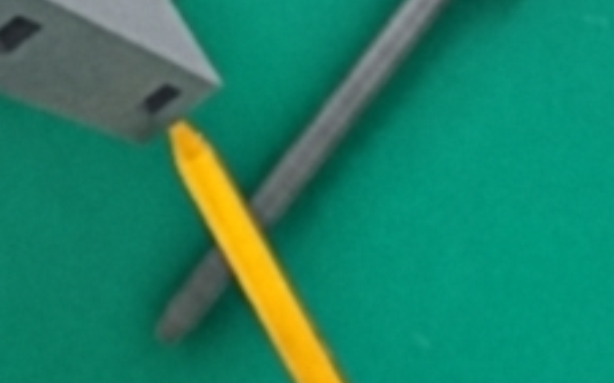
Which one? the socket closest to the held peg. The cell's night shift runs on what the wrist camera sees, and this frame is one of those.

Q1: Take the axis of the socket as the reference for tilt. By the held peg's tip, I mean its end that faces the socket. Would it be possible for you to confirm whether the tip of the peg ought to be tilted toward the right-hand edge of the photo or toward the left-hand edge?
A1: It ought to be tilted toward the left-hand edge.
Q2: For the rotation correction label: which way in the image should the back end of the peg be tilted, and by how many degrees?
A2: Right, 2°
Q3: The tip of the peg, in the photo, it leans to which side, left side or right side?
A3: right
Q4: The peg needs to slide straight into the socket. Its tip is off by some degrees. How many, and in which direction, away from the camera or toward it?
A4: 6 degrees, toward the camera.
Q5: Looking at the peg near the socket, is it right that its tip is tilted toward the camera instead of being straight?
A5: Yes
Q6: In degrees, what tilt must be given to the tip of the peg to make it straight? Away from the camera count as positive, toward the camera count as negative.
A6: +6°
